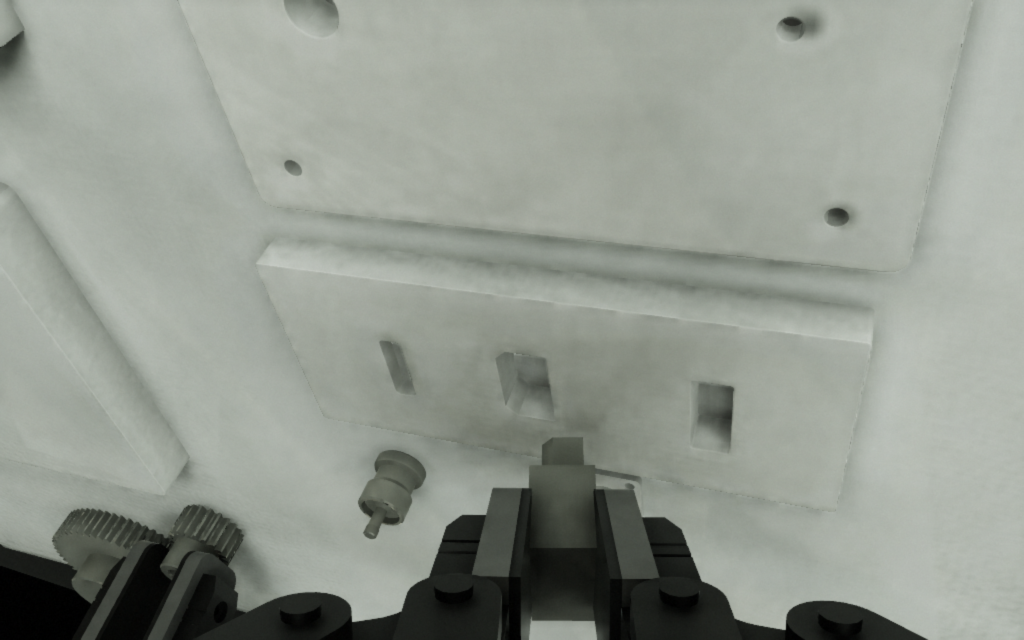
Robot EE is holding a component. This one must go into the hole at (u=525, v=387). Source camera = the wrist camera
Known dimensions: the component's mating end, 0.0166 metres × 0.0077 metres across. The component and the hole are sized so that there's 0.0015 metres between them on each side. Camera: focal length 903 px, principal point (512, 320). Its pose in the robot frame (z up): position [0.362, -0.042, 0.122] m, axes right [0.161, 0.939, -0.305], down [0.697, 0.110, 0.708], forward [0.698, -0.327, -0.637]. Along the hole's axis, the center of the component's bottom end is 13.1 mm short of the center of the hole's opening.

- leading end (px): (563, 467)
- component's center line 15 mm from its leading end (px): (563, 530)
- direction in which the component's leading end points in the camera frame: [0.04, -0.63, 0.77]
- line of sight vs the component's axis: 48°
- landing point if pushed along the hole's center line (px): (580, 414)
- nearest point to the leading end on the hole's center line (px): (504, 438)

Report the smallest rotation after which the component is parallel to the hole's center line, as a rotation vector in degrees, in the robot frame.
[17, 6, 0]

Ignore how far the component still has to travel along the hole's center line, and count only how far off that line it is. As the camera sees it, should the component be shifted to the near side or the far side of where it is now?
the near side

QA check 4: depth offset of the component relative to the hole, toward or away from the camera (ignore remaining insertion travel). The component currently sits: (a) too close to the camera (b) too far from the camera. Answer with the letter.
b

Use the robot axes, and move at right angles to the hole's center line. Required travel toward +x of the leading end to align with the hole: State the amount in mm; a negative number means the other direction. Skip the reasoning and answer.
-6

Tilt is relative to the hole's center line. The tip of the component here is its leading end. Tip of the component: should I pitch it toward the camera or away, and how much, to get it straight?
Toward, 12°

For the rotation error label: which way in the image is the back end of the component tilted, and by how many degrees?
Right, 13°

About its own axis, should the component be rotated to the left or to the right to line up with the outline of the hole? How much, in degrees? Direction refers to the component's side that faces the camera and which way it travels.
left, 3°

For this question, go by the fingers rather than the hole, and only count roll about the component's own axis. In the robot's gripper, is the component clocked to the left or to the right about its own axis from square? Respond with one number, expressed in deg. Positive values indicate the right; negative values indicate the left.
-1

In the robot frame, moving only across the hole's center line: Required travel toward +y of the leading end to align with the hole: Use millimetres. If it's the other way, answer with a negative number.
-11

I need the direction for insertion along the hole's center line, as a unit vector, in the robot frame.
[0.00, 0.00, -1.00]
